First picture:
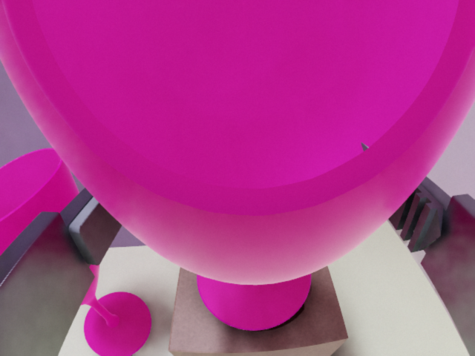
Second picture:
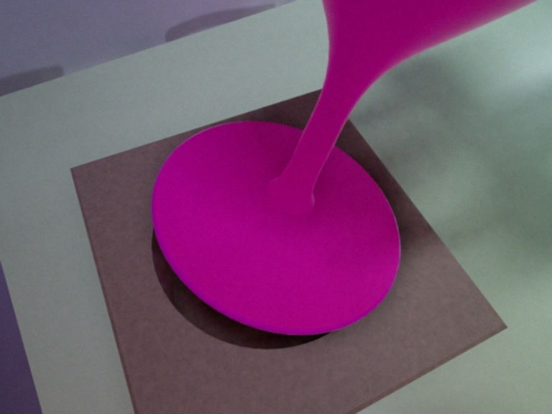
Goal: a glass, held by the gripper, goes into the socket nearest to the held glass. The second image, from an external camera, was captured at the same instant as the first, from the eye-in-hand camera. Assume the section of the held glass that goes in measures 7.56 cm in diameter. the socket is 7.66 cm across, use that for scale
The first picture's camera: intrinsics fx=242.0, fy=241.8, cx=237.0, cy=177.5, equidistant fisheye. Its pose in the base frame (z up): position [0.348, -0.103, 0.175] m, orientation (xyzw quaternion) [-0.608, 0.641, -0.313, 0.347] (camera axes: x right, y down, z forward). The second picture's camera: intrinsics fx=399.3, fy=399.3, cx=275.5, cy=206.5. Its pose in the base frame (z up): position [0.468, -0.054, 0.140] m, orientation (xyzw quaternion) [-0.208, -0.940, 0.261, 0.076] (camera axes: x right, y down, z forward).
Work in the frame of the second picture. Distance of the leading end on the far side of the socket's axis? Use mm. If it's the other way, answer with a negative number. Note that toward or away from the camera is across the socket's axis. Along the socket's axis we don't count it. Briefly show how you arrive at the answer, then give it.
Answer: The second picture: leading end at (283, 211), socket at (268, 230)
The first picture: leading end at (254, 274), socket at (258, 281)
Let g be the gap along the axis, d the offset away from the second picture's camera, and s the offset to the right in the second picture
s ≈ 4.3 mm
In the second picture it looks 6.0 mm out along the axis: 0.47 g + 0.88 d - 0.03 s = 6.0
In the first picture it looks 5.3 mm out along the axis: 0.51 g - 0.35 d - 0.78 s = 5.3
Solving: g = 15.9 mm, d = -1.5 mm
Answer: -1.5
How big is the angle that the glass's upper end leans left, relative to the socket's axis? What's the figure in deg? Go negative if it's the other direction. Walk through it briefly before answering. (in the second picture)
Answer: Leading end at (283, 211)
50 mm back along its center line: (352, 69)
If it were straight, that would be at (295, 79)
The difference has a component of 58.6 px right
At about 5.0 px/mm, that's 58.6 / 5.0 = 11.7 mm
Its upper end leans asin(11.7 / 50) = 14° that way, so its leading end points left
Answer: -14
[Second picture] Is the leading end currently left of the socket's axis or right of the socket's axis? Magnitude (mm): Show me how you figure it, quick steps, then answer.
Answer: Leading end at (283, 211), socket at (268, 230)
Gap along the axis ≈ 15.8 mm
Pushed straight in, it lands at (280, 235)
Its miss has a component of 12.9 px right
Scale that way ≈ 2.98 px/mm
Offset = 12.9 / 2.98 = 4.3 mm
Answer: right, 4.3 mm
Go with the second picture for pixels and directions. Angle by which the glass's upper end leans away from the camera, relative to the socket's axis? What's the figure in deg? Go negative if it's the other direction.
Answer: 7
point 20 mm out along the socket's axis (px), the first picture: (258, 266)
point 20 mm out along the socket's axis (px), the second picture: (269, 198)
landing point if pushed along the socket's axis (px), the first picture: (254, 285)
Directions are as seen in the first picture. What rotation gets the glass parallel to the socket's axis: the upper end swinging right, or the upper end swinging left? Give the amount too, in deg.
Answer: left, 1 degree
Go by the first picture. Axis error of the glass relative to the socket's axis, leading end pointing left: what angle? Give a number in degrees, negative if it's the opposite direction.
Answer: 1
